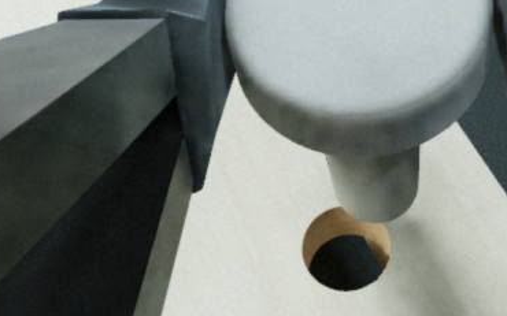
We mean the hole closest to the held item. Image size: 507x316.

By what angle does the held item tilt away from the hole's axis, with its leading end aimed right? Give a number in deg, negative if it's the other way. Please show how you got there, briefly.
Leading end at (375, 183)
50 mm back along its center line: (358, 19)
If it were straight, that would be at (362, 2)
The difference has a component of 5.7 px left
At about 7.75 px/mm, that's 5.7 / 7.75 = 0.7 mm
Its rear end leans asin(0.7 / 50) = 1° that way, so its leading end points right
Final answer: +1
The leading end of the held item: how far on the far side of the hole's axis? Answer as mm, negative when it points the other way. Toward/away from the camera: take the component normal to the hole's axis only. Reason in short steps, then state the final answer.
Leading end at (375, 183), hole at (346, 247)
Gap along the axis ≈ 12.3 mm
Pushed straight in, it lands at (378, 215)
Its miss has a component of 28.3 px away from the camera
Scale that way ≈ 5.34 px/mm
Offset = 28.3 / 5.34 = 5.3 mm
Final answer: +5.3
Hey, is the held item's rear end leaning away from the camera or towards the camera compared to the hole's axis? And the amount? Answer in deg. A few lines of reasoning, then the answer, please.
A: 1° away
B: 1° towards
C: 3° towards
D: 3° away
Leading end at (375, 183)
50 mm back along its center line: (358, 19)
If it were straight, that would be at (362, 2)
The difference has a component of 16.0 px towards the camera
At about 6.15 px/mm, that's 16.0 / 6.15 = 2.6 mm
Its rear end leans asin(2.6 / 50) = 3° that way, so its leading end points away from the camera
Final answer: C
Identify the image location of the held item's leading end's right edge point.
(418, 178)
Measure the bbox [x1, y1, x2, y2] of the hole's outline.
[302, 206, 390, 290]
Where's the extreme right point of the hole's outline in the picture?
(390, 242)
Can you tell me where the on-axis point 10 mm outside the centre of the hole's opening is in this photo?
(342, 222)
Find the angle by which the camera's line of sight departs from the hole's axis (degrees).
24°
